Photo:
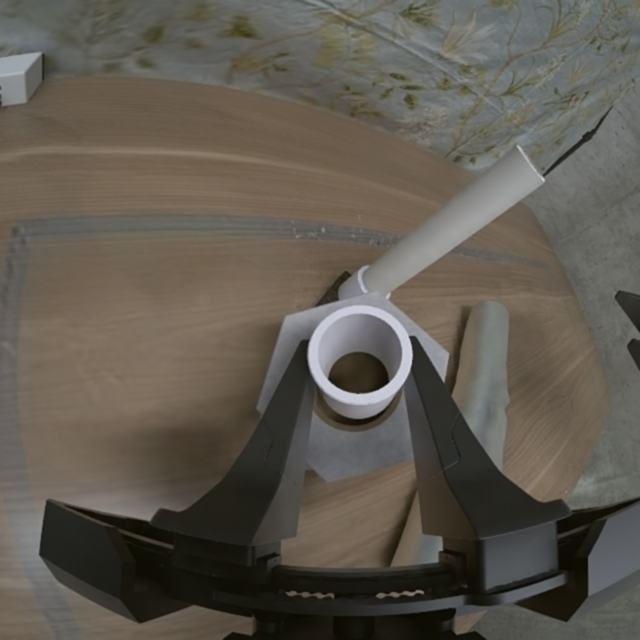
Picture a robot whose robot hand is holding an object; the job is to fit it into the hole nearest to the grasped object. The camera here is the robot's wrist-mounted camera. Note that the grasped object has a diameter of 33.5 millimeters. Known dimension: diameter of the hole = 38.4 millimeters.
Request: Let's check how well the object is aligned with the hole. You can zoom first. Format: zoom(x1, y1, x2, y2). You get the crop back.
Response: zoom(260, 300, 450, 490)
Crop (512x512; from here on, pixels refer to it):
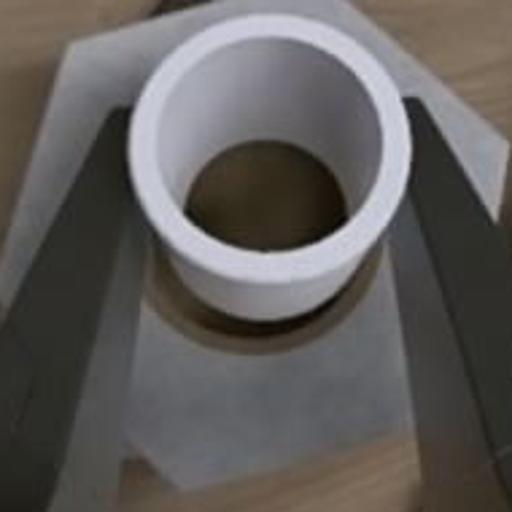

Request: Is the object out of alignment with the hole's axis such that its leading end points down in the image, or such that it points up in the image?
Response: Down

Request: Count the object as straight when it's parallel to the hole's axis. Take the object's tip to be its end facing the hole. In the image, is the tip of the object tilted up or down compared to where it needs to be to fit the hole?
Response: down
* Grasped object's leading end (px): (265, 217)
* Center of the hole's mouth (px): (253, 222)
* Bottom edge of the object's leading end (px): (267, 320)
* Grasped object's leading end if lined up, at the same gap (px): (253, 220)
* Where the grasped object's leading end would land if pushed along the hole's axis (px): (265, 220)
